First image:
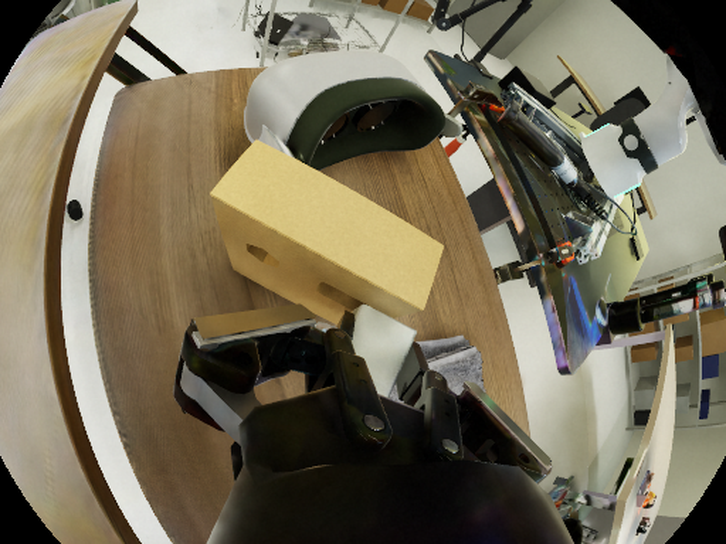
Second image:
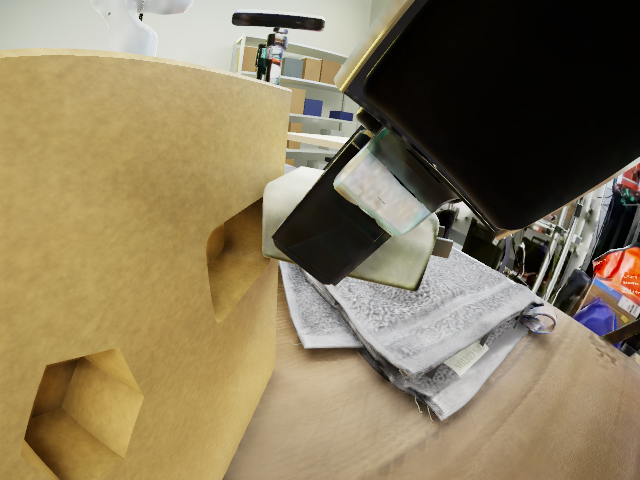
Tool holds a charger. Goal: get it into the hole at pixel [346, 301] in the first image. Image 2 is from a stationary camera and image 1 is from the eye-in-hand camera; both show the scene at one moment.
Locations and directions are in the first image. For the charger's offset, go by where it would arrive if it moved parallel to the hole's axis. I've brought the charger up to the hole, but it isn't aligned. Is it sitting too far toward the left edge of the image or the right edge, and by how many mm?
The right edge, 26 mm
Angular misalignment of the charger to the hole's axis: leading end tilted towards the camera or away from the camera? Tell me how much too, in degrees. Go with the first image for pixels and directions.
1.1° towards
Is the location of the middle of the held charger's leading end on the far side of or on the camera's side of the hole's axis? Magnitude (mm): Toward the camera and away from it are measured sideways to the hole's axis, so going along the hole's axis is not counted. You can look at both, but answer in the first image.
2 mm to the far side
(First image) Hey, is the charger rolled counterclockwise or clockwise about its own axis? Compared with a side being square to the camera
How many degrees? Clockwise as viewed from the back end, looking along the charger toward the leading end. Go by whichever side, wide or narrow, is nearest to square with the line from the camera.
20.0° clockwise
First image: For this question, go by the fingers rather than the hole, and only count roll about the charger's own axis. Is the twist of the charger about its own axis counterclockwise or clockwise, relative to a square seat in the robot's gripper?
clockwise
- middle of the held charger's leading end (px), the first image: (385,318)
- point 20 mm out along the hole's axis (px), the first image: (333,330)
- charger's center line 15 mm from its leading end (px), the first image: (375,341)
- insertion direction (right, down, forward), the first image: [0.38, -0.84, 0.39]
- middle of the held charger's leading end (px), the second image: (280,206)
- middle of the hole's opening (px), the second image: (247,251)
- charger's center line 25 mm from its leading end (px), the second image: (352,221)
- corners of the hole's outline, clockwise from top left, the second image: (204,235), (275,188), (271,259), (215,332)
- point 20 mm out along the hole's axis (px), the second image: (318,266)
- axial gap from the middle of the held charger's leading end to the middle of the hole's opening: 0 mm
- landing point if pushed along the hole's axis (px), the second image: (279,206)
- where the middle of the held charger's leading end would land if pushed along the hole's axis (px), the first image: (385,318)
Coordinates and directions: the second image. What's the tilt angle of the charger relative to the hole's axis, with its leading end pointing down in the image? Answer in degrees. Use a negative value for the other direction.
-1.3
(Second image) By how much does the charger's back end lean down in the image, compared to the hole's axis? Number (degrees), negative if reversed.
1.3
